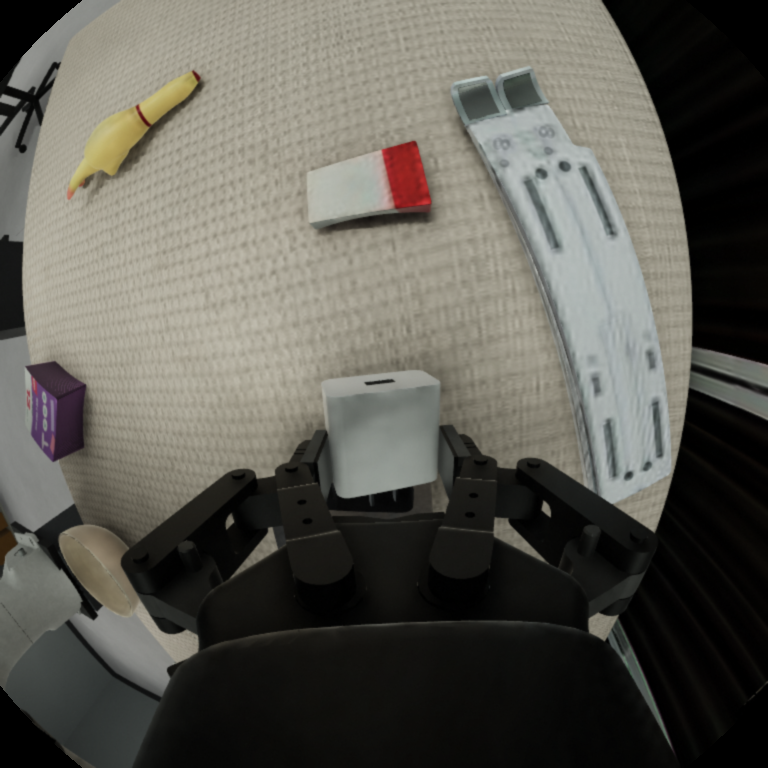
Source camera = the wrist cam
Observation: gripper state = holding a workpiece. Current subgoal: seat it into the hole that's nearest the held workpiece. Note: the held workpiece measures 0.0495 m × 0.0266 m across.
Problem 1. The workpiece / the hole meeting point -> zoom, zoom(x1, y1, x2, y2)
zoom(270, 350, 500, 580)
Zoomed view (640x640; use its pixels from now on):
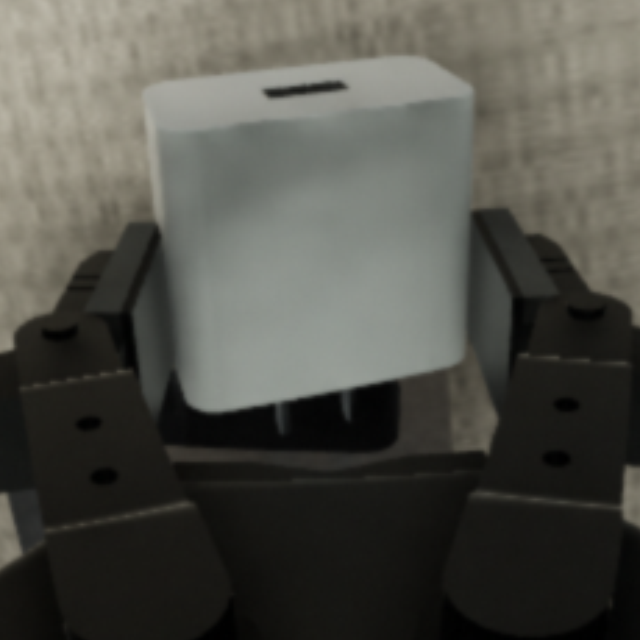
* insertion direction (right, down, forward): [0.04, 0.97, 0.23]

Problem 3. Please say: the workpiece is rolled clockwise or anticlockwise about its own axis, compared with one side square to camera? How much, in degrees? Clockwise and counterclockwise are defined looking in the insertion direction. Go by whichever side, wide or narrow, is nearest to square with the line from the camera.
15° anticlockwise

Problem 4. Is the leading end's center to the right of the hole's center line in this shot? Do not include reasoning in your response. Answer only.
yes

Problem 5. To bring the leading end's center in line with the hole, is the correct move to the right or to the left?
left
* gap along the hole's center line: 1 mm
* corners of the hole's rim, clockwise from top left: (156, 368), (401, 373), (398, 452), (119, 442)
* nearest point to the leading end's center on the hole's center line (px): (266, 406)

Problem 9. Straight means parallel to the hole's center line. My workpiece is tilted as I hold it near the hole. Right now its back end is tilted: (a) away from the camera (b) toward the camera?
b

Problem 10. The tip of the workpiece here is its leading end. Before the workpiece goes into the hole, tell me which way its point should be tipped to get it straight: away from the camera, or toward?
Toward
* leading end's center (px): (317, 425)

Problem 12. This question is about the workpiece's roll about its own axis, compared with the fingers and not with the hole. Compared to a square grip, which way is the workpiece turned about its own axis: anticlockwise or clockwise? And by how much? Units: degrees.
15° anticlockwise
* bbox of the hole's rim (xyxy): [119, 368, 401, 452]
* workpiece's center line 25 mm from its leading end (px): (312, 310)

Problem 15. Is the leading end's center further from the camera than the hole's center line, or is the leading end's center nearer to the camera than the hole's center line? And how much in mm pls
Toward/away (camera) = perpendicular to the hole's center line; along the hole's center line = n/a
8 mm nearer

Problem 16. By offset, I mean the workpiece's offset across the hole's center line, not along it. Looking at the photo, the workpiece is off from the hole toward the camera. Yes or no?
Yes
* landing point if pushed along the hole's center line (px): (317, 428)

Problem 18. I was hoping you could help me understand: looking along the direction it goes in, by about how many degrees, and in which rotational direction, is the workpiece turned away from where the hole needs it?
22° counterclockwise

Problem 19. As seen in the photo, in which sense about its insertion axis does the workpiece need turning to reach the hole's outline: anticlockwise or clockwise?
clockwise
